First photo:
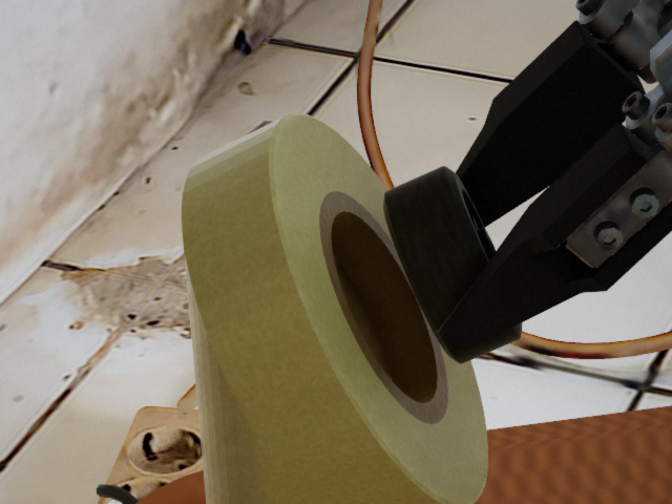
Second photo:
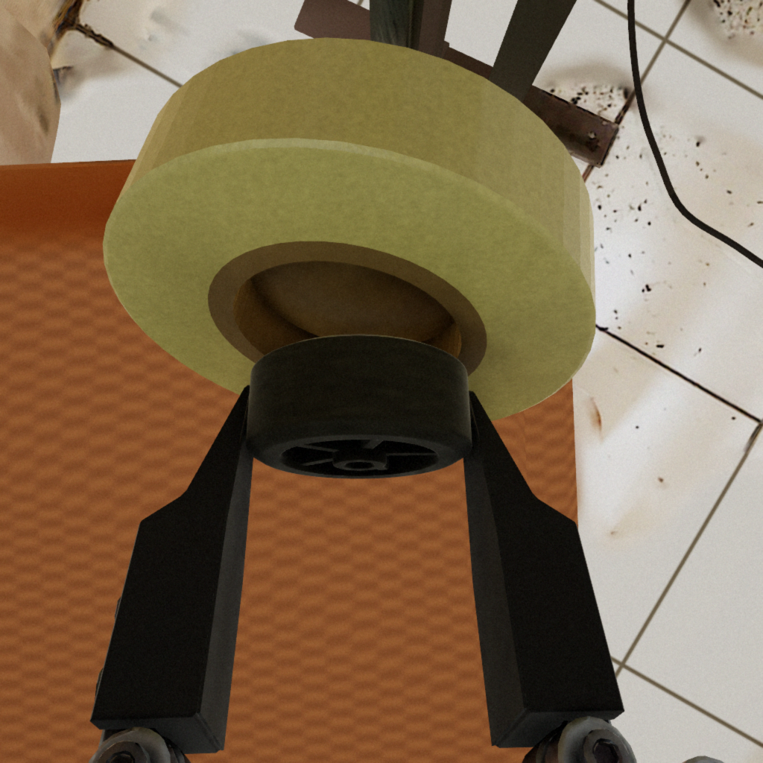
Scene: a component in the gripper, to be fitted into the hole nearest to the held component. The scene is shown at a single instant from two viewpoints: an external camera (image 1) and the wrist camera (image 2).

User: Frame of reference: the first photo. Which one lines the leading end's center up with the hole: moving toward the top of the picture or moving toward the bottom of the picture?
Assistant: down
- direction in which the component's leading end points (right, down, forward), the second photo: [-0.01, -0.94, 0.35]
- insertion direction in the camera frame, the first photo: [-0.86, 0.41, 0.32]
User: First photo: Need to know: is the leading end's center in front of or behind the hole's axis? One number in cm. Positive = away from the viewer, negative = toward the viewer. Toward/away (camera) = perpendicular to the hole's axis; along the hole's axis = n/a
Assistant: 0.31
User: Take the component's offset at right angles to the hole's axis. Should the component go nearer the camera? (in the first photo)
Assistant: Yes
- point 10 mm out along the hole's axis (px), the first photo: (425, 288)
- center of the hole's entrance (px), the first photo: (385, 306)
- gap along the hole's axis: 0.71 cm
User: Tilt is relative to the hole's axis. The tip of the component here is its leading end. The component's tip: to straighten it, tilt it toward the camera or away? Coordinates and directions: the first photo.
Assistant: Away, by 12°.
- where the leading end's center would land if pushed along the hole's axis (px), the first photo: (384, 295)
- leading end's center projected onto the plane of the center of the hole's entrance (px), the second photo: (365, 337)
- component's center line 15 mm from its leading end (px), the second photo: (359, 444)
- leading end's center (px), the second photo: (359, 368)
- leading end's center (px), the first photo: (413, 282)
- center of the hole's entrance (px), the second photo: (346, 335)
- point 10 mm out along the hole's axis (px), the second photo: (337, 379)
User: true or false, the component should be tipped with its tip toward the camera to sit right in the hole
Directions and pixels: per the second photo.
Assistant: false
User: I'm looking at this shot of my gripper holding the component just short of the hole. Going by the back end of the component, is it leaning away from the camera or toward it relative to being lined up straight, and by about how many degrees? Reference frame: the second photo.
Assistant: Away from the camera, 6°
